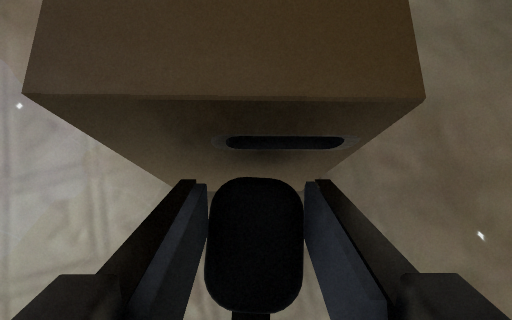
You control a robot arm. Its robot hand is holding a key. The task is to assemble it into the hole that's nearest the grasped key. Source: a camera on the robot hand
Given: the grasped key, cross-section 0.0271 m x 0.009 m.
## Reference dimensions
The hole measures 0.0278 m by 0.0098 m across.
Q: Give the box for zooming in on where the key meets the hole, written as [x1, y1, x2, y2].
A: [150, 40, 430, 320]
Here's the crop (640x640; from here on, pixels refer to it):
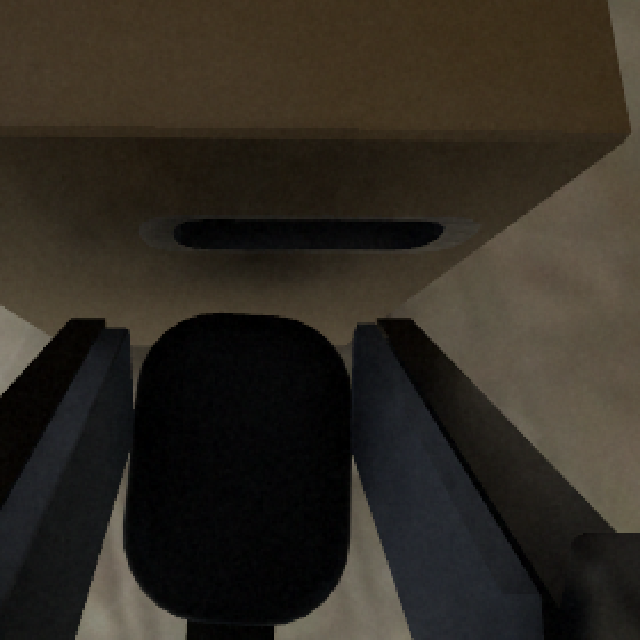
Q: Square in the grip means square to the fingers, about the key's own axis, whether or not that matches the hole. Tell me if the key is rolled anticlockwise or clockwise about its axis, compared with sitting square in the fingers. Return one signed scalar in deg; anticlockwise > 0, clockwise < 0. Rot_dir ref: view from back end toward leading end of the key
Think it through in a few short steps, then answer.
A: Across its leading end, its midline runs from (182, 311) to (316, 319)
Square in the fingers, that would run from (182, 311) to (315, 320)
So it's rolled about 1° anticlockwise
=> 1
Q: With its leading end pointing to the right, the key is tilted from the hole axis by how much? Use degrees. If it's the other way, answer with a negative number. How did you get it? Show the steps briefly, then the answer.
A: Leading end at (249, 315)
30 mm back along its center line: (233, 565)
If it were straight, that would be at (251, 566)
The difference has a component of 18.0 px to the left
At about 8.47 px/mm, that's 18.0 / 8.47 = 2.1 mm
Its back end leans asin(2.1 / 30) = 4° that way, so its leading end points to the right
=> 4
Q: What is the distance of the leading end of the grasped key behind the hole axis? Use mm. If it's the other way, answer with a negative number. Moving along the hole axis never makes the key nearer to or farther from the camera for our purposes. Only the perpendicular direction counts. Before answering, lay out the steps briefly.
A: Leading end at (249, 315), hole at (307, 236)
Gap along the axis ≈ 4.9 mm
Pushed straight in, it lands at (248, 279)
Its miss has a component of 41.2 px away from the viewer
Scale that way ≈ 2.33 px/mm
Offset = 41.2 / 2.33 = 17.7 mm
=> 17.7
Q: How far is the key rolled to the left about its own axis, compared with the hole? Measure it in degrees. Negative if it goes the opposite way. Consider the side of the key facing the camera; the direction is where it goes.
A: 3
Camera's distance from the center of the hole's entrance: 6.6 cm
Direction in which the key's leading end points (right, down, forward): [0.06, -0.97, 0.24]
